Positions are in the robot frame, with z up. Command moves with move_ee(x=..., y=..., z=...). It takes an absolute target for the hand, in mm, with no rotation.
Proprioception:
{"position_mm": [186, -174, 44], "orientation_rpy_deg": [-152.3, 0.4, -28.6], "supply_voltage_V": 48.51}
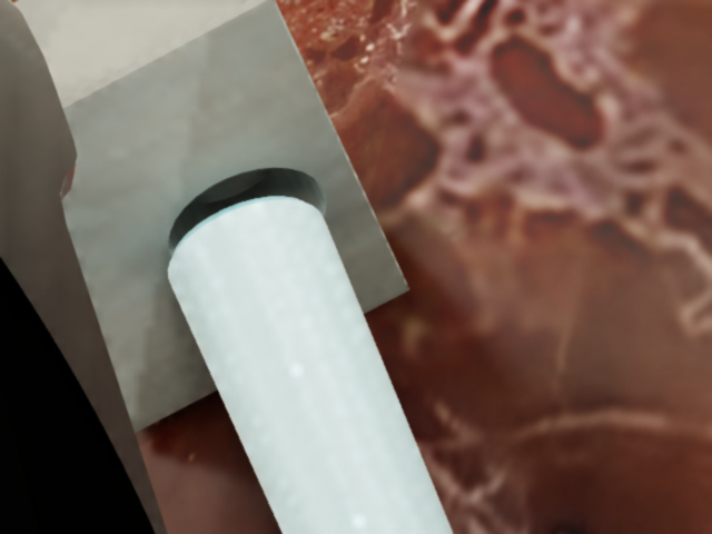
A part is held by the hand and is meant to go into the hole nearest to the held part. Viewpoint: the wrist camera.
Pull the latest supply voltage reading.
48.51 V
